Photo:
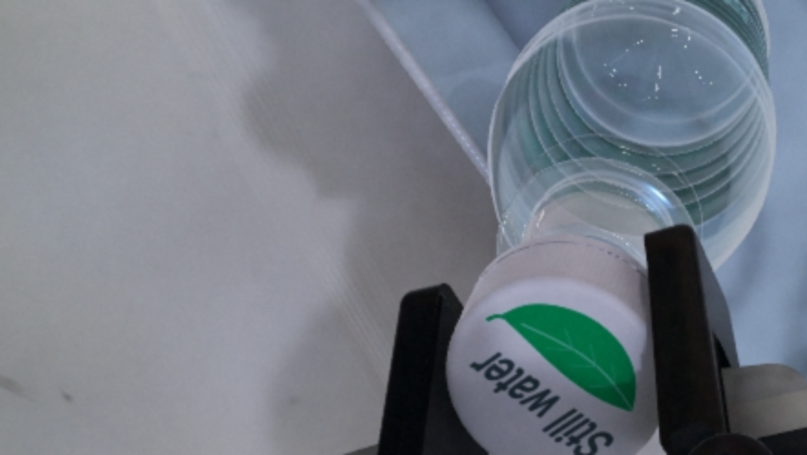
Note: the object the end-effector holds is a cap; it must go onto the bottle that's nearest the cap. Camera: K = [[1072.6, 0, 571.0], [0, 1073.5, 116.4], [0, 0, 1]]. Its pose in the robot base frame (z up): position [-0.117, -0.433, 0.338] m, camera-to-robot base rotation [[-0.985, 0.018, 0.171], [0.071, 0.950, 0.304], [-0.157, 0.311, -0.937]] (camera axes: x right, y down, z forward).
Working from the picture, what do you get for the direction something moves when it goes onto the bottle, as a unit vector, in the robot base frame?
[0.00, 0.00, -1.00]
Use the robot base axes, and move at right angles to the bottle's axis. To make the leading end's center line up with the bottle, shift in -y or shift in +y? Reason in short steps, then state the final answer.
Move right ≈ 0.3 mm, along [-0.94, 0.33, 0.00]
Move away from the camera ≈ -3.9 mm, along [0.33, 0.94, 0.00]
y: 0.3 × 0.33 + -3.9 × 0.94 = -3.6 mm
Answer: -y
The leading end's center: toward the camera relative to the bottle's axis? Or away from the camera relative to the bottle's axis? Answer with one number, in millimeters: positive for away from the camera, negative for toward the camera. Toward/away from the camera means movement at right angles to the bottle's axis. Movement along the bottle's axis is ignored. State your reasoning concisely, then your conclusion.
Leading end at (570, 333), bottle at (582, 299)
Gap along the axis ≈ 4.4 mm
Pushed straight on, it lands at (574, 320)
Its miss has a component of 22.0 px away from the camera
Scale that way ≈ 5.63 px/mm
Offset = 22.0 / 5.63 = 3.9 mm
Answer: +3.9
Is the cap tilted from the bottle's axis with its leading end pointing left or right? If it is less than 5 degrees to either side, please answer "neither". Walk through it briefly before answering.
Leading end at (570, 333)
10 mm back along its center line: (560, 365)
If it were straight, that would be at (559, 368)
The difference has a component of 0.1 px right
At about 6.93 px/mm, that's 0.1 / 6.93 = 0.0 mm
Its back end leans asin(0.0 / 10) = 0° that way
Answer: neither
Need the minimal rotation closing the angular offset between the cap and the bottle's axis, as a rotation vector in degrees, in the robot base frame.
[-3, 1, 0]
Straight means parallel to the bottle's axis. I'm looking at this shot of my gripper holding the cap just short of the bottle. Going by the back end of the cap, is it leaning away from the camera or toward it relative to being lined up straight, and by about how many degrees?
Toward the camera, 3°
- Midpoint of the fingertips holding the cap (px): (568, 296)
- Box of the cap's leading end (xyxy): [465, 233, 677, 428]
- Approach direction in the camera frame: [0.16, -0.31, 0.94]
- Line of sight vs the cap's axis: 28 degrees
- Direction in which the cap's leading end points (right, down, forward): [0.14, -0.26, 0.96]
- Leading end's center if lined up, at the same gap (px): (578, 313)
